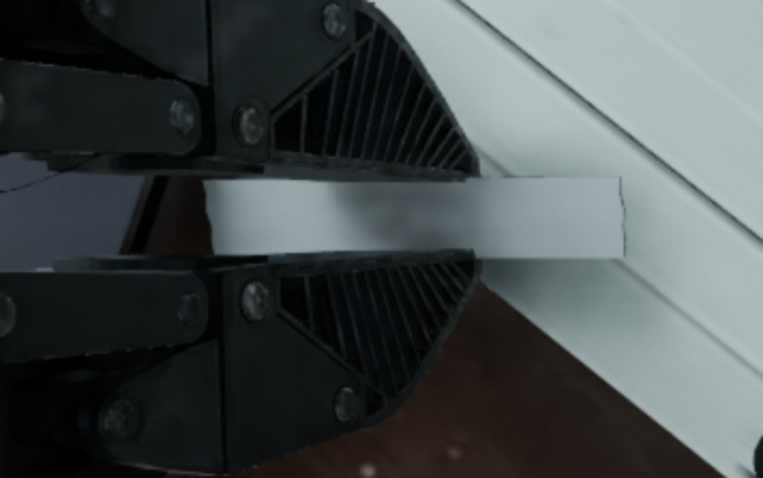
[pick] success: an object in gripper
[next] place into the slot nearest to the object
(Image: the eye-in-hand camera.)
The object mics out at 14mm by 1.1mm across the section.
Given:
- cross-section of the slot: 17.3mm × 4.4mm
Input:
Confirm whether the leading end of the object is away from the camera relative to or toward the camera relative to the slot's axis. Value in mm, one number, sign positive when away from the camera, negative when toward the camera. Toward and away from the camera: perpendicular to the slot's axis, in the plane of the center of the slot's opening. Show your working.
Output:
Leading end at [209, 218], slot at [150, 211]
Gap along the axis ≈ 5.2 mm
Pushed straight in, it lands at [179, 211]
Its miss has a component of 28.5 px away from the camera
Scale that way ≈ 3.1 px/mm
Offset = 28.5 / 3.1 = 9.2 mm
So: 9.2

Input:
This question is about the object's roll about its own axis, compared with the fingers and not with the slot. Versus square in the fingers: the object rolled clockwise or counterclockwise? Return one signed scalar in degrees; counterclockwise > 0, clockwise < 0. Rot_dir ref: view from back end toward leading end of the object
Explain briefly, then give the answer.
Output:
Across its leading end, its midline runs from [203, 179] to [215, 256]
Square in the fingers, that would run from [208, 179] to [210, 257]
So it's rolled about 11° counterclockwise
So: 11

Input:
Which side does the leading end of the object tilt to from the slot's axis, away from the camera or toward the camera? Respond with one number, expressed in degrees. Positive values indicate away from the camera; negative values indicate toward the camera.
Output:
10

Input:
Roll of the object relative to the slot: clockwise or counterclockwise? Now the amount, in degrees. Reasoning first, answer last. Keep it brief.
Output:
Across its leading end, its midline runs from [203, 179] to [215, 256]
Matched to the slot, that would run from [214, 180] to [204, 257]
So it's rolled about 25° counterclockwise
So: counterclockwise, 25°

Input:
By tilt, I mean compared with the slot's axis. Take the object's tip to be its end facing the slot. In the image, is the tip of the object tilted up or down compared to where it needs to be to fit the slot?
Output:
down
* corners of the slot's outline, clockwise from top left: [160, 160], [173, 167], [140, 263], [126, 258]
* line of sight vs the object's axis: 55°
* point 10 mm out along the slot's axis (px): [209, 225]
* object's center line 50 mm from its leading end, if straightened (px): [487, 282]
